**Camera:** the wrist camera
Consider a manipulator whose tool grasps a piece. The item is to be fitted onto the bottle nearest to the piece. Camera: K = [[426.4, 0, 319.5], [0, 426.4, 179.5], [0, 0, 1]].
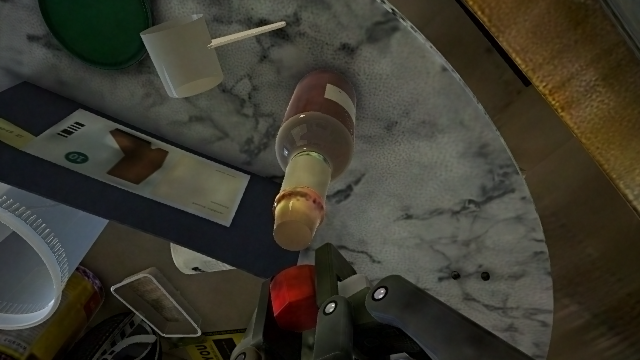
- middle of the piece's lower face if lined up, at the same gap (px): [282, 277]
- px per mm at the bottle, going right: 2.2
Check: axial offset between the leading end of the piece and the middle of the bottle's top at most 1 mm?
no
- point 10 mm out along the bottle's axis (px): [289, 250]
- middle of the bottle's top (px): [292, 235]
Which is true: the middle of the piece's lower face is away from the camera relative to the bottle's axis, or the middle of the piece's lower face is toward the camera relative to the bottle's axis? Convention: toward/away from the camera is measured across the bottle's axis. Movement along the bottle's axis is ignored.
away
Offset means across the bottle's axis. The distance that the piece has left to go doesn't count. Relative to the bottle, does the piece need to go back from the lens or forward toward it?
Forward toward the lens, 1 mm.
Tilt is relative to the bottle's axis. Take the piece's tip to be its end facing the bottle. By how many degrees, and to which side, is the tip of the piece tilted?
20° to the left
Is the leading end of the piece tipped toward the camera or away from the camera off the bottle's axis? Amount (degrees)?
toward, 7 degrees
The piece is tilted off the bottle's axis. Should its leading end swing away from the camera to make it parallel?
yes
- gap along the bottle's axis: 27 mm
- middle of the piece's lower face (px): [299, 283]
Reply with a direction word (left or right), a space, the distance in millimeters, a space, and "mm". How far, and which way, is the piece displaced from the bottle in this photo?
right 7 mm
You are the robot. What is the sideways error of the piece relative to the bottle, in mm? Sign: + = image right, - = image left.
+7 mm
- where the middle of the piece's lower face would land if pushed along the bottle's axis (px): [307, 241]
